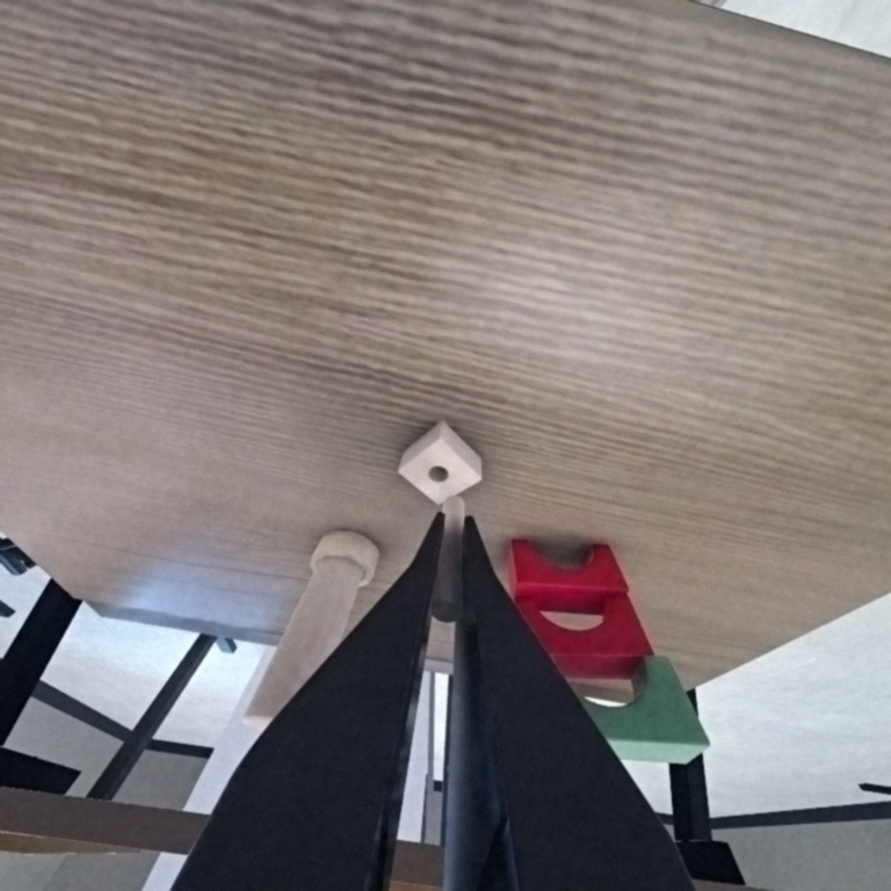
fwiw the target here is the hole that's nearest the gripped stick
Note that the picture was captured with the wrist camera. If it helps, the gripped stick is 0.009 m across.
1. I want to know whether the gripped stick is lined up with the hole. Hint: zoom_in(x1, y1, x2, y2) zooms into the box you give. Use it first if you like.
zoom_in(360, 410, 530, 580)
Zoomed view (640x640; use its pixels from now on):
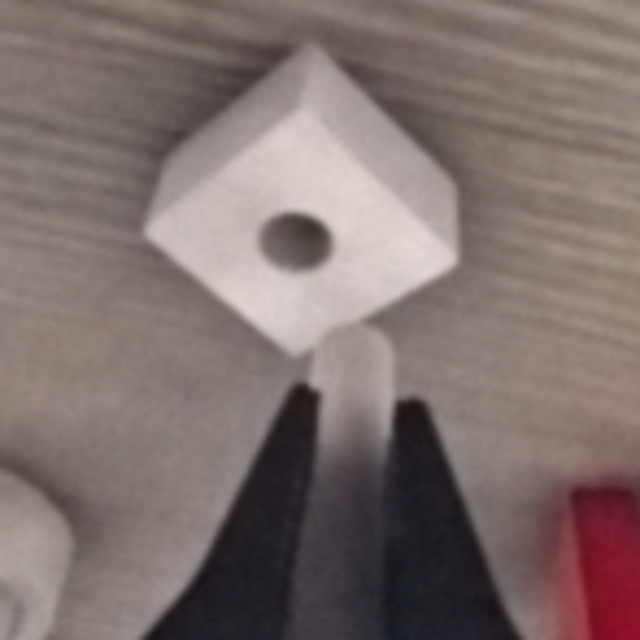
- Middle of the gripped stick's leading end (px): (353,352)
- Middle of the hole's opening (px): (295,245)
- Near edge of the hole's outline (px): (297,216)
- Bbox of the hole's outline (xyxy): [257, 216, 332, 274]
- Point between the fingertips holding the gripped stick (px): (355,444)
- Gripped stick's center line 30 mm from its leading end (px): (340,562)
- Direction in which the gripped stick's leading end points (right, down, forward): [0.07, -0.45, 0.89]
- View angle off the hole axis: 41°
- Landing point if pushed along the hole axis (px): (360,260)
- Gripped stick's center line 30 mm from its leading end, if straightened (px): (337,592)
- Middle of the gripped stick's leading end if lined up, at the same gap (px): (281,337)
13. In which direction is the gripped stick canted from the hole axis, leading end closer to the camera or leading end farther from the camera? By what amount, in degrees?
Farther, 8°
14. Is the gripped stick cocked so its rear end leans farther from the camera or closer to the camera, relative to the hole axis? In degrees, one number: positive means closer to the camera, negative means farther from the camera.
+8
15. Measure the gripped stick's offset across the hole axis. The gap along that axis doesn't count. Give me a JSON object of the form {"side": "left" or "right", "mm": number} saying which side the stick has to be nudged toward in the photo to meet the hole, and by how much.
{"side": "left", "mm": 8}
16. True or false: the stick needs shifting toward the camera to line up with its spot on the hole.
True
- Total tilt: 8°
